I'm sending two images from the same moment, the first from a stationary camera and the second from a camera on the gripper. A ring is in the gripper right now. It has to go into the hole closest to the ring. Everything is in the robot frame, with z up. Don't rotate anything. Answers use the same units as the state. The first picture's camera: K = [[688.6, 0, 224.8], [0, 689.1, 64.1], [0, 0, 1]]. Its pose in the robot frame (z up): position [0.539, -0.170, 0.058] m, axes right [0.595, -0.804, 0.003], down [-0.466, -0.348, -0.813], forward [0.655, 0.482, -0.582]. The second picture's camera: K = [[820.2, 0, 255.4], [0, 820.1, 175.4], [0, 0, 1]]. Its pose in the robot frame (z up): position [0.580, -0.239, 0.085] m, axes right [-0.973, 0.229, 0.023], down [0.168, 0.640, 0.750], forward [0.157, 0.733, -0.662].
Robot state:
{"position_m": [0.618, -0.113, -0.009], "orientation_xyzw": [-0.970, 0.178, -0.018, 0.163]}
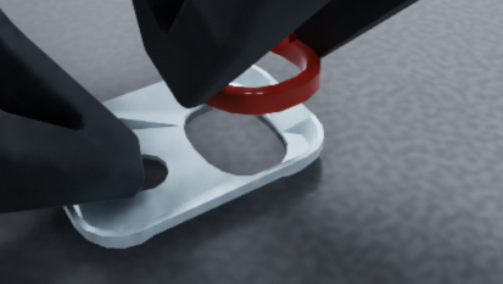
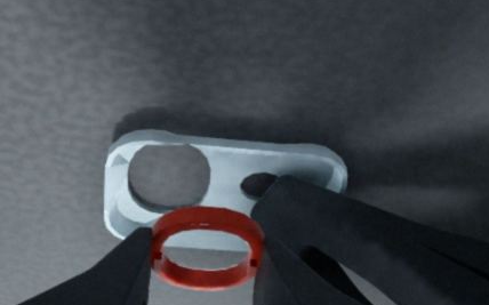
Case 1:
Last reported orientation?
[-0.970, 0.178, -0.018, 0.163]
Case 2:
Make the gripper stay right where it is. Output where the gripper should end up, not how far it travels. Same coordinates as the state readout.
[0.618, -0.113, -0.009]
